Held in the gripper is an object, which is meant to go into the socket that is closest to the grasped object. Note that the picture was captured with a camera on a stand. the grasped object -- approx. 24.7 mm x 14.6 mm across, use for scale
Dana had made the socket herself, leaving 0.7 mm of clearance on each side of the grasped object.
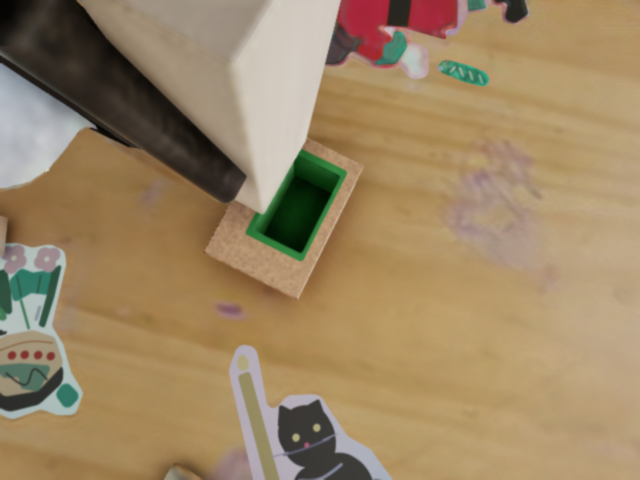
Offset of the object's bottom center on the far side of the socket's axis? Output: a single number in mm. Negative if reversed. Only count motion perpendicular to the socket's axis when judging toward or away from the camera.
10.8
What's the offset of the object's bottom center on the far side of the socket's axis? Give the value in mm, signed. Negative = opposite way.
10.8
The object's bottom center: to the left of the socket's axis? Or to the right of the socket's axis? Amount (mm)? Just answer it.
7.2 mm left
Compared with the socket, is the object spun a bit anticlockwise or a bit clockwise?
clockwise
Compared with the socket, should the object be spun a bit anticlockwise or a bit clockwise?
anticlockwise
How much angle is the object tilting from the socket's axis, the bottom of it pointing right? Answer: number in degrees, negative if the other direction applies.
-4
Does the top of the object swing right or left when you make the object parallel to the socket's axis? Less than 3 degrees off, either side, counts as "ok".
Left
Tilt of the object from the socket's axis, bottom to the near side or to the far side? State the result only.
Far side
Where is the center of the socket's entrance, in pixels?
(297,202)
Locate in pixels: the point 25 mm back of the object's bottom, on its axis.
(257,130)
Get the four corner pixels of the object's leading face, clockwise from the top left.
(260,113), (306,139), (263,215), (215,189)
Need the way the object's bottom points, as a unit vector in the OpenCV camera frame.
[-0.12, 0.07, 0.99]
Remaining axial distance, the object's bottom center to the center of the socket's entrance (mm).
Hard to tell when looking along the axis: roughly 1 to 13 mm. A side view would help.
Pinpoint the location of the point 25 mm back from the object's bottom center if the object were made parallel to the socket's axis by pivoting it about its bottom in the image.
(248,123)
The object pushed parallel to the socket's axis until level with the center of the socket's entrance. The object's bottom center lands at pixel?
(264,172)
